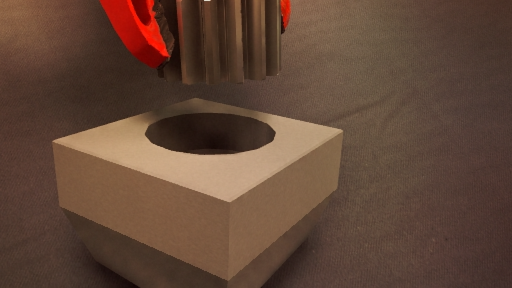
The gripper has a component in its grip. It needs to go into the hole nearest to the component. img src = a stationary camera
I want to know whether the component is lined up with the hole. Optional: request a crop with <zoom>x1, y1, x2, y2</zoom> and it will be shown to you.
<zoom>20, 0, 300, 280</zoom>
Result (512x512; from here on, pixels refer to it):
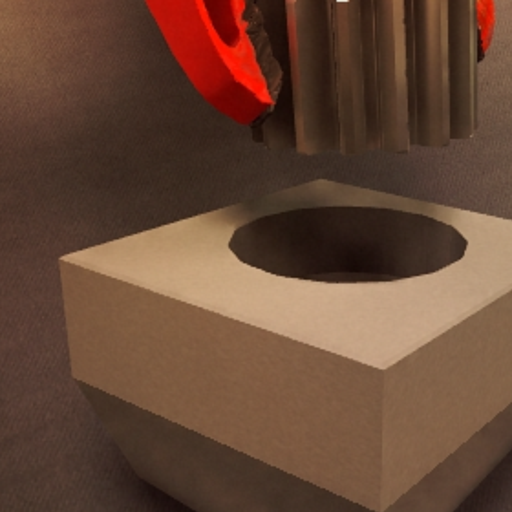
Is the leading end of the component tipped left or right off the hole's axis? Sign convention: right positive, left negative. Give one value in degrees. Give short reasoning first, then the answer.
Leading end at [365, 132]
20 mm back along its center line: [360, 23]
If it were straight, that would be at [367, 23]
The difference has a component of 7.0 px left
At about 5.52 px/mm, that's 7.0 / 5.52 = 1.3 mm
Its rear end leans asin(1.3 / 20) = 4° that way, so its leading end points right
=> 4
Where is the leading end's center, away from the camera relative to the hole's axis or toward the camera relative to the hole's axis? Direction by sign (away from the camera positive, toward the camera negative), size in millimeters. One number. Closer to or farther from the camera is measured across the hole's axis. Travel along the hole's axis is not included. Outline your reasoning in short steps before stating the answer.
Leading end at [365, 132], hole at [349, 239]
Gap along the axis ≈ 19.4 mm
Pushed straight in, it lands at [364, 230]
Its miss has a component of 10.0 px away from the camera
Scale that way ≈ 1.63 px/mm
Offset = 10.0 / 1.63 = 6.1 mm
=> 6.1
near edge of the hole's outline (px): [348, 283]
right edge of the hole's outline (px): [467, 241]
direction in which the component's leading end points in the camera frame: [0.03, 0.94, 0.33]
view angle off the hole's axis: 71 degrees
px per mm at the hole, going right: 5.3
